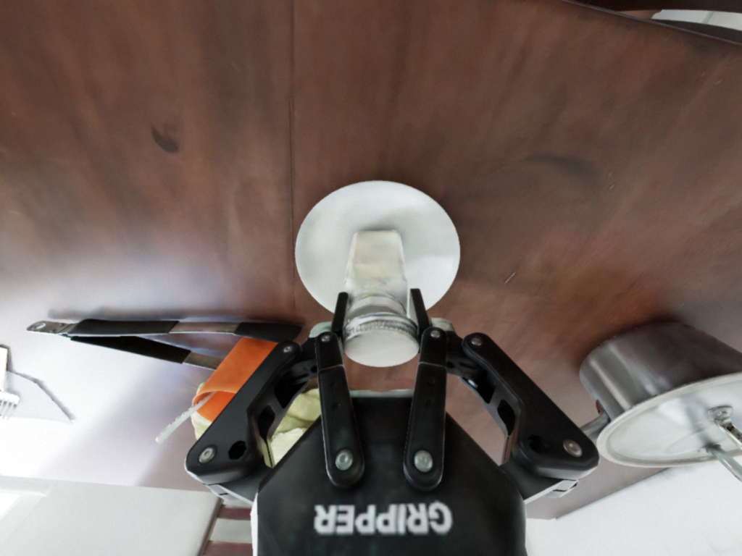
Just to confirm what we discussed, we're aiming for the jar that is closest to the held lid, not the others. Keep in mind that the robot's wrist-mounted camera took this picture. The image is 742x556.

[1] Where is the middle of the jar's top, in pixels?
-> x=376, y=327
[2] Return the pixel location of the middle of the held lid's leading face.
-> x=380, y=334
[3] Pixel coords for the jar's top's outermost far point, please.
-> x=376, y=348
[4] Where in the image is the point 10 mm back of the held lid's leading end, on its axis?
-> x=381, y=350
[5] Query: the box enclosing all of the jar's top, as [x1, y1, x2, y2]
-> [345, 303, 407, 348]
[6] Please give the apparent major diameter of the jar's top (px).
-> 62 px
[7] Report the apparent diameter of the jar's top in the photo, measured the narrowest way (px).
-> 44 px
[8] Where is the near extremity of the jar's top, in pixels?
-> x=376, y=303
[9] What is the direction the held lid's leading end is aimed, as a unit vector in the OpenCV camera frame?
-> [0.02, -0.71, 0.71]
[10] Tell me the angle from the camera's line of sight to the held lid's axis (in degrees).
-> 58°
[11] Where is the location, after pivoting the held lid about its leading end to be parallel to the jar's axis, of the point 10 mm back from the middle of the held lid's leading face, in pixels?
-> x=381, y=348
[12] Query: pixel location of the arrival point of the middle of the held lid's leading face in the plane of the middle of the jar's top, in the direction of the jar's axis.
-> x=380, y=325
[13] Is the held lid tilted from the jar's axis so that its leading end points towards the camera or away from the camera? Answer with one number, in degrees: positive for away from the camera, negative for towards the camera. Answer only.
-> -11
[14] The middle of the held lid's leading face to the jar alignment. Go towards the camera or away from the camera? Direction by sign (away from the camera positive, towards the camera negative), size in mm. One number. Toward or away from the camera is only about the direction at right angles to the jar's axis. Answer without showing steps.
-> 2
